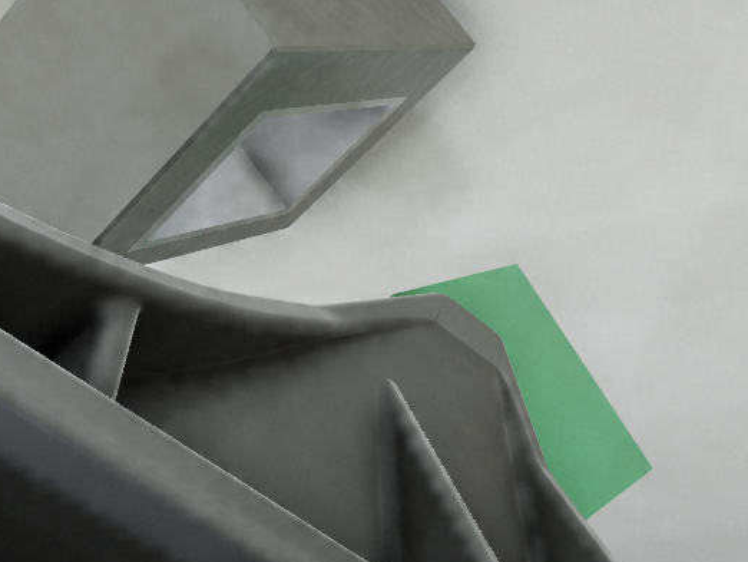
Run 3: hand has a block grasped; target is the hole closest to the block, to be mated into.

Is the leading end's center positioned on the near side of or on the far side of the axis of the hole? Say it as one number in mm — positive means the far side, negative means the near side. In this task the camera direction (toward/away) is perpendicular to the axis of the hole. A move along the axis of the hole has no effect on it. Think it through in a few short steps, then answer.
Leading end at (396, 325), hole at (277, 169)
Gap along the axis ≈ 34.2 mm
Pushed straight in, it lands at (262, 145)
Its miss has a component of 27.6 px to the near side
Scale that way ≈ 1.79 px/mm
Offset = 27.6 / 1.79 = 15.4 mm
Answer: -15.4
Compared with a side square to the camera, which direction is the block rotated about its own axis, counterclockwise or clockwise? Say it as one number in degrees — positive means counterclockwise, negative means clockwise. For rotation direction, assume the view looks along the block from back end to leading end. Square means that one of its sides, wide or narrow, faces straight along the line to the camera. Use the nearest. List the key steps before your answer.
Across its leading end, its midline runs from (336, 371) to (461, 277)
Square to the camera, that would run from (320, 372) to (472, 278)
So it's rolled about 30° counterclockwise
Answer: 30
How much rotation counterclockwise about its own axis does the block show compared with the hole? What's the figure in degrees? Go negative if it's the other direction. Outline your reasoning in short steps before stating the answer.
Across its leading end, its midline runs from (336, 371) to (461, 277)
Matched to the hole, that would run from (336, 371) to (461, 276)
So it's rolled about 0°
Answer: 0
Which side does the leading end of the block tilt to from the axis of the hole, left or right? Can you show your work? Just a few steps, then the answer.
Leading end at (396, 325)
10 mm back along its center line: (433, 384)
If it were straight, that would be at (438, 381)
The difference has a component of 6.0 px left
At about 6.97 px/mm, that's 6.0 / 6.97 = 0.9 mm
Its back end leans asin(0.9 / 10) = 5° that way, so its leading end points right
Answer: Right
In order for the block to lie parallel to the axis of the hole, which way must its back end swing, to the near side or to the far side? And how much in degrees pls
Far side, 2 degrees
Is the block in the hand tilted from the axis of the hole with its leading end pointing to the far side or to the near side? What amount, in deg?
Far side, 2 degrees
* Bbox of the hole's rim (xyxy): [145, 104, 393, 242]
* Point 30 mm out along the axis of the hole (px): (385, 315)
